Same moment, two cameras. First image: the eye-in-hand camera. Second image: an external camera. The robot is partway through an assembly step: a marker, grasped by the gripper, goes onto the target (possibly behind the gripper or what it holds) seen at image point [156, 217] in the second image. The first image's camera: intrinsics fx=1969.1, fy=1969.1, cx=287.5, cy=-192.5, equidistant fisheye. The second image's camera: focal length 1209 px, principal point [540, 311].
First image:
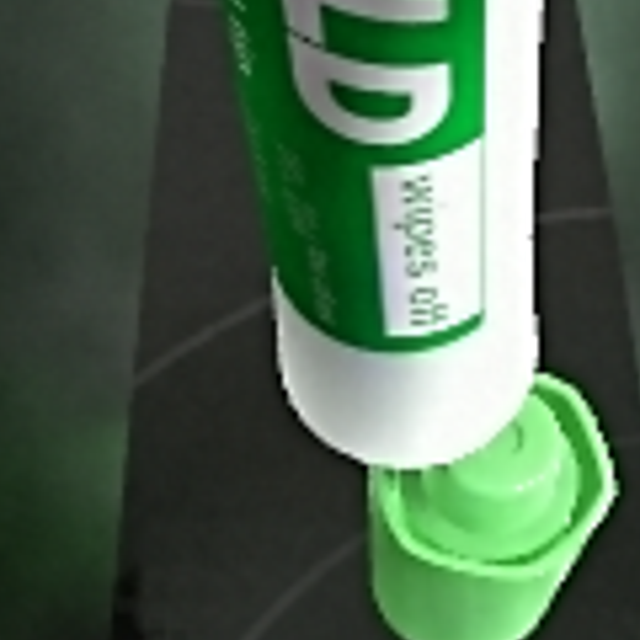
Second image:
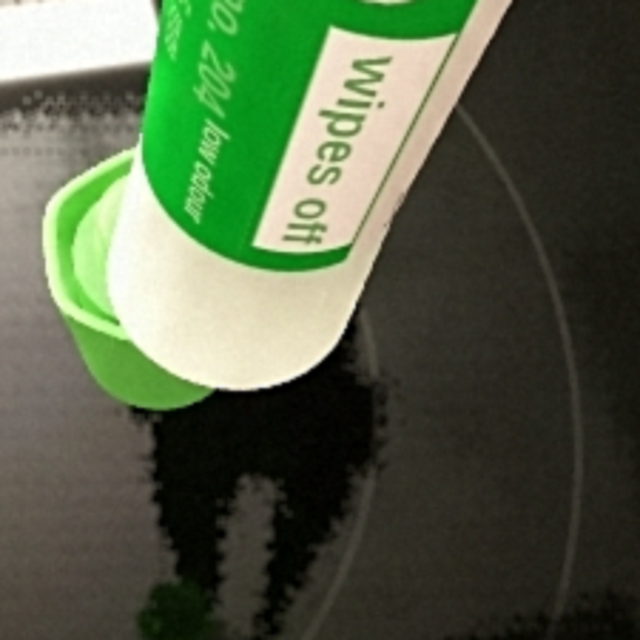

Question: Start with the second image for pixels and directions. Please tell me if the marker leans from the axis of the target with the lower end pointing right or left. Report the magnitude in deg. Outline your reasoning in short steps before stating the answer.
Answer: Lower end at [234, 279]
30 mm back along its center line: [312, 55]
If it were straight, that would be at [252, 72]
The difference has a component of 60.2 px right
At about 17.72 px/mm, that's 60.2 / 17.72 = 3.4 mm
Its rear end leans asin(3.4 / 30) = 7° that way, so its lower end points left
Answer: left, 7°
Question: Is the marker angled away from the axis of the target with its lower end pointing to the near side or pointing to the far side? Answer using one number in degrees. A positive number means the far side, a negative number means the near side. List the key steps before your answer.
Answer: Lower end at [234, 279]
30 mm back along its center line: [312, 55]
If it were straight, that would be at [252, 72]
The difference has a component of 24.4 px to the far side
At about 14.74 px/mm, that's 24.4 / 14.74 = 1.7 mm
Its rear end leans asin(1.7 / 30) = 3° that way, so its lower end points to the near side
Answer: -3
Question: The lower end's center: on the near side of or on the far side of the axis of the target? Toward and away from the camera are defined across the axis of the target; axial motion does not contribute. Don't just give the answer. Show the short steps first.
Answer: The second image: lower end at [234, 279], target at [156, 217]
The first image: lower end at [407, 351], target at [499, 436]
Let g be the gap along the axis, d the offset away from the second image's camera, and s the offset to the right in the second image
s ≈ 6.0 mm
In the second image it looks -5.0 mm out along the axis: 0.44 g + 0.9 d - 0.06 s = -5.0
In the first image it looks 4.5 mm out along the axis: 0.45 g - 0.82 d - 0.36 s = 4.5
Solving: g = 2.9 mm, d = -6.6 mm
Answer: near side
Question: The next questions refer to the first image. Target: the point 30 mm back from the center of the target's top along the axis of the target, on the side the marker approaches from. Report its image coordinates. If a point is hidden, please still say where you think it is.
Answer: [554, 225]
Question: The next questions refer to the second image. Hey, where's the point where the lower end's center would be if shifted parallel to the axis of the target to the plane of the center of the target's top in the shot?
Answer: [232, 293]
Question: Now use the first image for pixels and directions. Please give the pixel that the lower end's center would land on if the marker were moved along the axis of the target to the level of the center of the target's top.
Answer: [404, 369]
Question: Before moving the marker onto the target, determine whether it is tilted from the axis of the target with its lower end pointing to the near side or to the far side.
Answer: far side
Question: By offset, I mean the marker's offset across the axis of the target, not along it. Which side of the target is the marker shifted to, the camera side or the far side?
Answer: The far side, 4.1 mm.
